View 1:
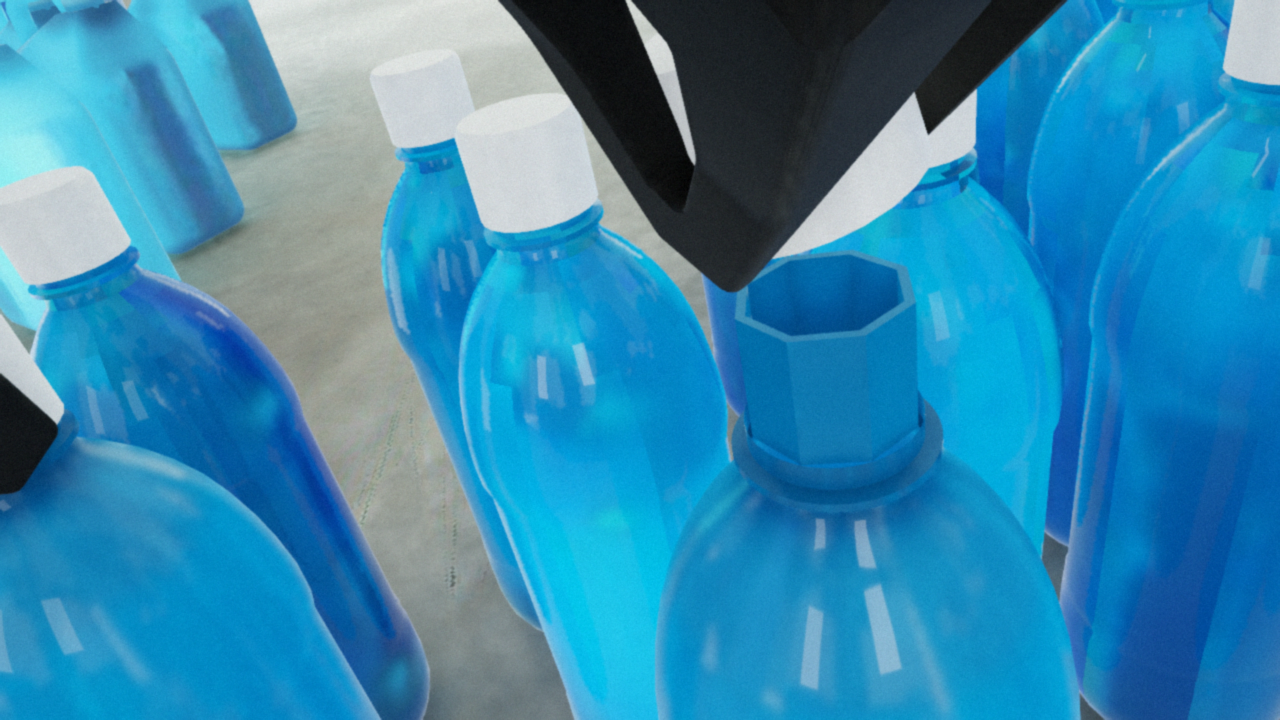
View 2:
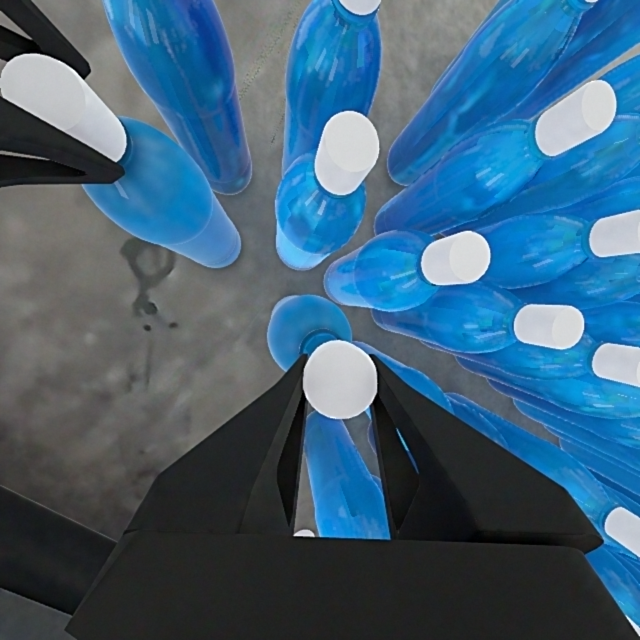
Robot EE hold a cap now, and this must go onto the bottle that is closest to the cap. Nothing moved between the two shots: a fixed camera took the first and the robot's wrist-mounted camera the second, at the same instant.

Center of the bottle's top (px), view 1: [821, 292]
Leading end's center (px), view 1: [810, 190]
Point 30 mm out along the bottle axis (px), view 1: [803, 74]
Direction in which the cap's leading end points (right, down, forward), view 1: [0.44, 0.75, 0.49]
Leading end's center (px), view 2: [337, 370]
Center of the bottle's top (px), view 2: [331, 362]
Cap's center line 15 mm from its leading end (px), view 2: [339, 377]
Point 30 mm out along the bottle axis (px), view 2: [347, 381]
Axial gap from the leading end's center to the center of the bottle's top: 15 mm
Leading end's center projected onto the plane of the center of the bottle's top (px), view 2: [330, 362]
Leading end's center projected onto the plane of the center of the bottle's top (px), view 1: [819, 293]
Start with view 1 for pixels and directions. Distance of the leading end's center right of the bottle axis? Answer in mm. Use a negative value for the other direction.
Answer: 0
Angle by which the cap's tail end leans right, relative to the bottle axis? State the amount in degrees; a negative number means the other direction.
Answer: -15
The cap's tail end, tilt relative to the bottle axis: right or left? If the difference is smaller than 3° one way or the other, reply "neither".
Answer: Left
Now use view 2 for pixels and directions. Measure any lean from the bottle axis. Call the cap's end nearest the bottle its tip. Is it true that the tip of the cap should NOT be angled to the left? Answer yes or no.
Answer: no
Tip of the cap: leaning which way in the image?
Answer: Right
